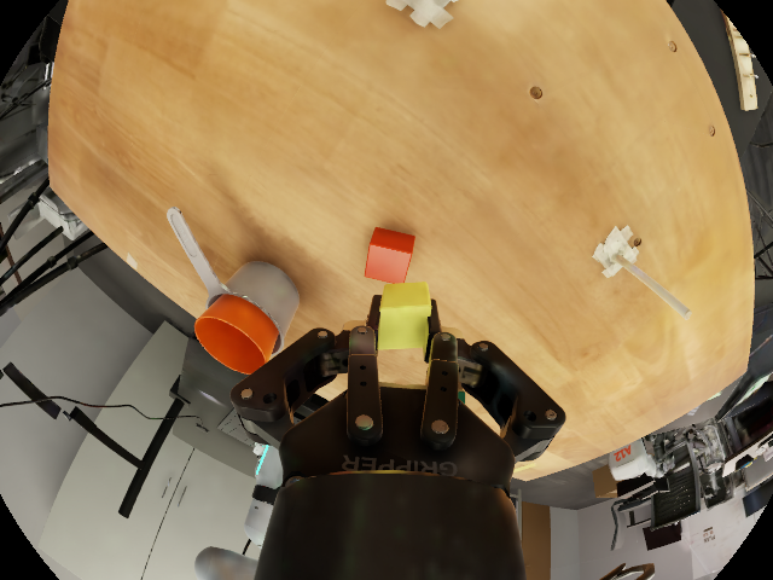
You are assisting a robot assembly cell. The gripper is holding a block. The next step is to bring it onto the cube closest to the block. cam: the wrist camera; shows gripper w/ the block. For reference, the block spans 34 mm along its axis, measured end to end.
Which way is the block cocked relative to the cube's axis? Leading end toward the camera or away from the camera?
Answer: away
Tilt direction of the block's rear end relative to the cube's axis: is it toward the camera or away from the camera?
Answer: toward
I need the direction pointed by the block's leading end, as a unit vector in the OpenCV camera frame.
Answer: [0.06, -0.40, 0.91]
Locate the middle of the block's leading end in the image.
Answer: (403,302)
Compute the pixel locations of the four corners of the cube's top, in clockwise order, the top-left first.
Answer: (368,243), (412,253), (403,286), (363,277)
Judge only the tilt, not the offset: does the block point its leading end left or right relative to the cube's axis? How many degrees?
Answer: left, 2.7°
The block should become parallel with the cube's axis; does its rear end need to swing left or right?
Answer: left
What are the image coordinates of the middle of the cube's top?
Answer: (387,265)
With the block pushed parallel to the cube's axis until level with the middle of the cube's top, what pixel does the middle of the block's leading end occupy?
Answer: (409,269)
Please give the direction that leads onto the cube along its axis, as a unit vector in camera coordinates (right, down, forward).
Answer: [0.16, -0.62, 0.77]
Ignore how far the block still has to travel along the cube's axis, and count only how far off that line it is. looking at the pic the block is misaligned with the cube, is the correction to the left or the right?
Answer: to the left
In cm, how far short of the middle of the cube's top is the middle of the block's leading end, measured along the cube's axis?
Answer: 3.79 cm
